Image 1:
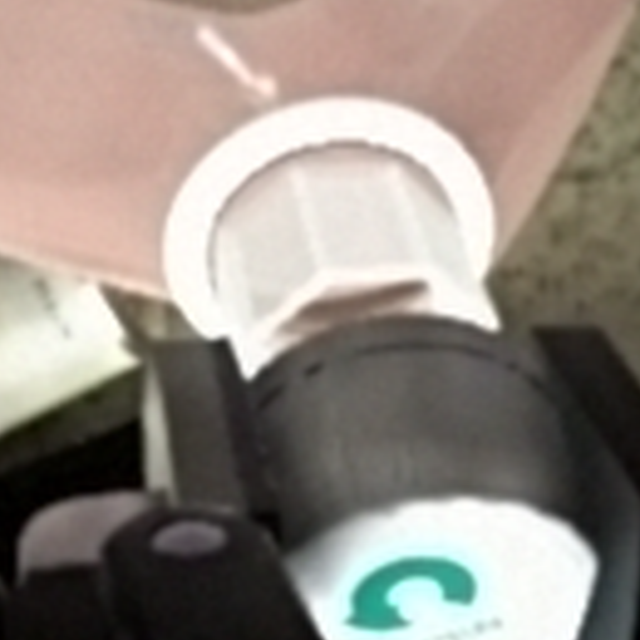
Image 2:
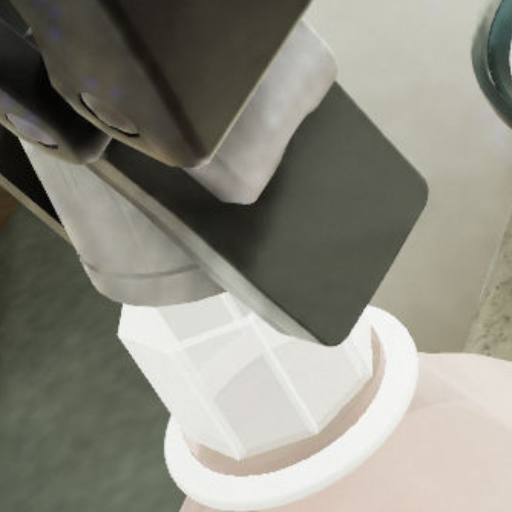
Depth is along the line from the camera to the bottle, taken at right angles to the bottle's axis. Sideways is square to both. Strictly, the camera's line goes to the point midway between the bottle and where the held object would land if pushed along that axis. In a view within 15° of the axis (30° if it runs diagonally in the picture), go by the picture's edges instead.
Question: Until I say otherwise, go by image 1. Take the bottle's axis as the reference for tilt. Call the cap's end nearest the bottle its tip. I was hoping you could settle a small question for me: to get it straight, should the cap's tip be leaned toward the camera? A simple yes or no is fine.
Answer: No
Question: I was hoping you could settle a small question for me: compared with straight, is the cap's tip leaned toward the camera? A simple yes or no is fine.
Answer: Yes
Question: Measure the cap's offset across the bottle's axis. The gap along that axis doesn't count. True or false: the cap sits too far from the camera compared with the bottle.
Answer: True
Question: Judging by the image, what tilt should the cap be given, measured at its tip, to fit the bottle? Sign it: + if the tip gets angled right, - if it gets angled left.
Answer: -4°
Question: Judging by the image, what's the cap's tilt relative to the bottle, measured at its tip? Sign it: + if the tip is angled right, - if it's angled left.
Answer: 4°
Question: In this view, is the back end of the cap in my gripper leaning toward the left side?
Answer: Yes
